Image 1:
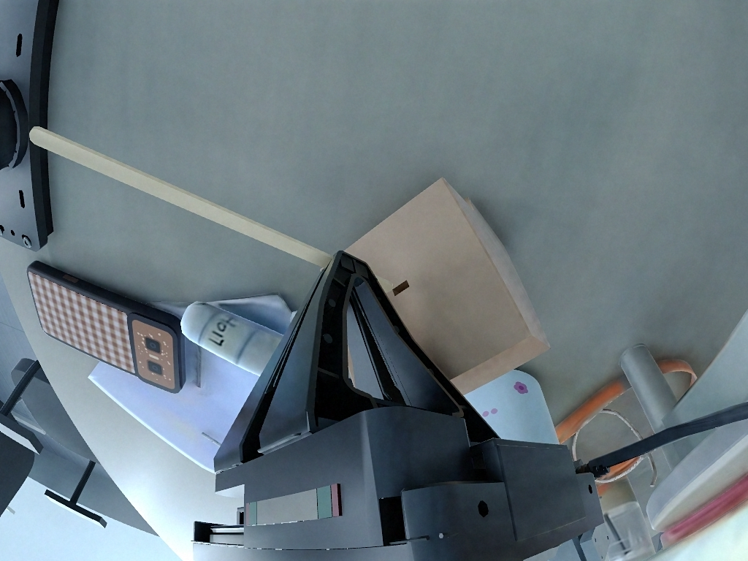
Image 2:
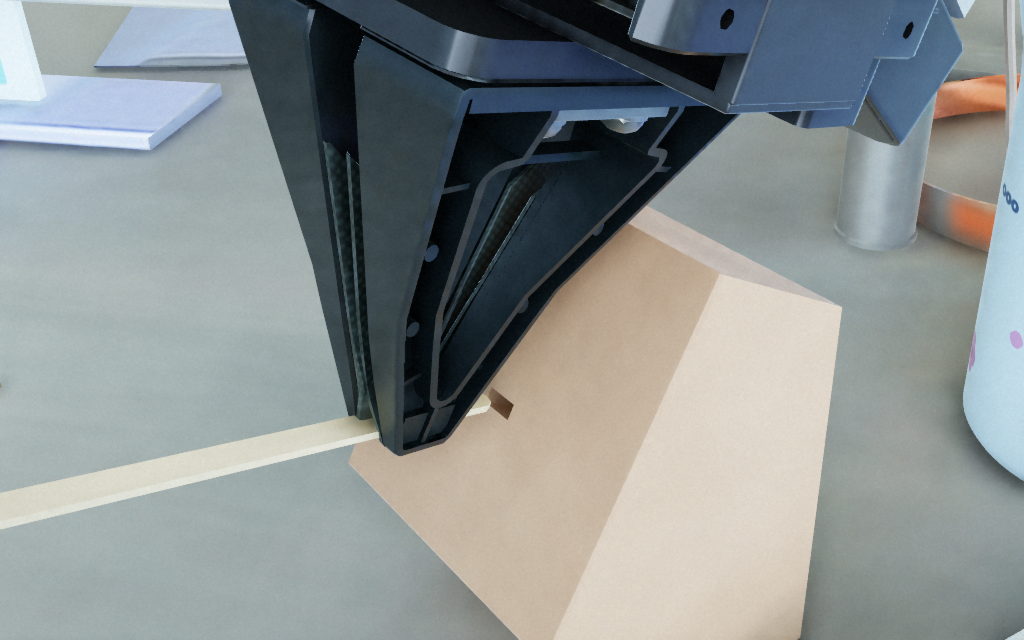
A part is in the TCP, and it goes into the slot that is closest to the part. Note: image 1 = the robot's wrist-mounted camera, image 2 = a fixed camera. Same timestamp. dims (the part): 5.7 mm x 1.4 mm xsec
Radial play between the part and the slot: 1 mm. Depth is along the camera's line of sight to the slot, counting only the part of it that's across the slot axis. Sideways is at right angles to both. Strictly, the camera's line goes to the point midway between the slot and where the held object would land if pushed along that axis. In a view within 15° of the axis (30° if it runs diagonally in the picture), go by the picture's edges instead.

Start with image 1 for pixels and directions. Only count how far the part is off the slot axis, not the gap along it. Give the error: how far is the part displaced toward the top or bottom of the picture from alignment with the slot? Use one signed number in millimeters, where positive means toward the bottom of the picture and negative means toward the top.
+2.0 mm
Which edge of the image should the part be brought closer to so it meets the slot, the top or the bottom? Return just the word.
top
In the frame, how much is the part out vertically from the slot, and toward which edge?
2.0 mm, toward the bottom edge
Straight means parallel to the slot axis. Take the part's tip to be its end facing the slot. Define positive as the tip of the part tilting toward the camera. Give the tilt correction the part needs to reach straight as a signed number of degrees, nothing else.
-15
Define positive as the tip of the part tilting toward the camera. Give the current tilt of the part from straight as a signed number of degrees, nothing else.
15
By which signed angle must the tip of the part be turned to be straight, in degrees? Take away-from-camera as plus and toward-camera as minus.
+15°
